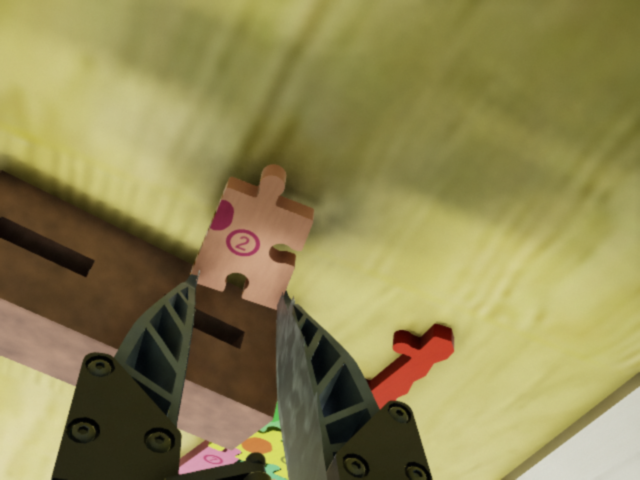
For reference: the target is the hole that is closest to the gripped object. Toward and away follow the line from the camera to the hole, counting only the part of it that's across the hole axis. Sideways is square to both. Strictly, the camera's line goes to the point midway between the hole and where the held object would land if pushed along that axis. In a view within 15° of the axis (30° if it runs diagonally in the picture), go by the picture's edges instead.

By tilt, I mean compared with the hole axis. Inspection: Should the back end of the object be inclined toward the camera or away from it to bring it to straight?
The back end should be inclined 7° toward the camera.
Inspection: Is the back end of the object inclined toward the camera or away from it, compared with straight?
The back end is inclined 7° away from the camera.
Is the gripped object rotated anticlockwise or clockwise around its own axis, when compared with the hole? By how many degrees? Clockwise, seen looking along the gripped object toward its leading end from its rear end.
1 degree anticlockwise
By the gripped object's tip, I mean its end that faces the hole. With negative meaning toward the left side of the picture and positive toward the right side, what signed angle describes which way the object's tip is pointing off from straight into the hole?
+13°
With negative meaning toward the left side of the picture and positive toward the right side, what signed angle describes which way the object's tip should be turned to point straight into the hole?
-13°
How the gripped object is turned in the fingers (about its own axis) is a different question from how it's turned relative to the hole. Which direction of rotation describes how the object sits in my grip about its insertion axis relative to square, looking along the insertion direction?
Clockwise
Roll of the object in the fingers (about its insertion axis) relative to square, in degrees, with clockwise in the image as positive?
6°
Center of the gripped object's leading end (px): (234, 289)
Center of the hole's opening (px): (202, 321)
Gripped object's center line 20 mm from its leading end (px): (255, 245)
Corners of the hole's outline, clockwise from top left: (164, 293), (244, 331), (240, 349), (157, 310)
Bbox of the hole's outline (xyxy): [157, 293, 244, 349]
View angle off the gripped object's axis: 48 degrees
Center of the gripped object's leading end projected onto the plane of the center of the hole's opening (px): (204, 322)
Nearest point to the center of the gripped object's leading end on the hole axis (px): (232, 288)
